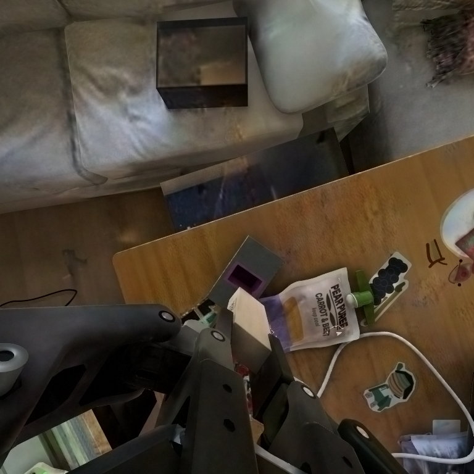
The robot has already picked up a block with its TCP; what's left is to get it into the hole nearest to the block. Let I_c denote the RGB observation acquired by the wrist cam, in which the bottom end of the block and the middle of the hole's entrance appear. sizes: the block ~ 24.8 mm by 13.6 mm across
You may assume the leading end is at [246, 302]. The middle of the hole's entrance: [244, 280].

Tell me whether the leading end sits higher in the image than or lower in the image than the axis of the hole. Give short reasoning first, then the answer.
Leading end at [246, 302], hole at [244, 280]
Gap along the axis ≈ 40.4 mm
Pushed straight in, it lands at [246, 290]
Its miss has a component of 10.5 px toward the bottom of the picture
Scale that way ≈ 1.03 px/mm
Offset = 10.5 / 1.03 = 10.2 mm
Answer: Lower
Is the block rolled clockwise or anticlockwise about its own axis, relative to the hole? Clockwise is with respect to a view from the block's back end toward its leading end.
Clockwise
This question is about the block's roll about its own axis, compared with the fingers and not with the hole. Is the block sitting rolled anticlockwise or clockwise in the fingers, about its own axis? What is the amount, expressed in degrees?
7° clockwise
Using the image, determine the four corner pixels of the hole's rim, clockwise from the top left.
[237, 264], [262, 281], [252, 296], [227, 279]
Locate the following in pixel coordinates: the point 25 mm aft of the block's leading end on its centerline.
[246, 313]
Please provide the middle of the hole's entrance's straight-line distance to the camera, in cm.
22.7 cm
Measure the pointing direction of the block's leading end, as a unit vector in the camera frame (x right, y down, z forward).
[0.04, -0.01, 1.00]
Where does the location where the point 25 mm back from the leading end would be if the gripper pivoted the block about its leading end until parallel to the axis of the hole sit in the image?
[247, 313]
